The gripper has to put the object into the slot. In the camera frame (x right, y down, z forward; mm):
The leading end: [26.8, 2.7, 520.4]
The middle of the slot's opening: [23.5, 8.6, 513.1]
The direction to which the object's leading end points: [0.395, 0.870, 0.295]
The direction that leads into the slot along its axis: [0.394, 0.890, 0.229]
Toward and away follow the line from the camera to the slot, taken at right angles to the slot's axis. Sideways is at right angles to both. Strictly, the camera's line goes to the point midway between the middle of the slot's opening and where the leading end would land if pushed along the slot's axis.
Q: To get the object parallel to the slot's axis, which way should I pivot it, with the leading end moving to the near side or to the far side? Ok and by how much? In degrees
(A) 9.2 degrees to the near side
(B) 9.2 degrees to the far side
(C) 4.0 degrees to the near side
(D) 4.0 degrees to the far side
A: C

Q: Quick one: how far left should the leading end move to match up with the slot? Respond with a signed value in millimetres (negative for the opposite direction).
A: 5

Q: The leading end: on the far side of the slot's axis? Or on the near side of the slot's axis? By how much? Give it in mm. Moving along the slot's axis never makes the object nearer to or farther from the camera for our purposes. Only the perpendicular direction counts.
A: Far side, 8 mm
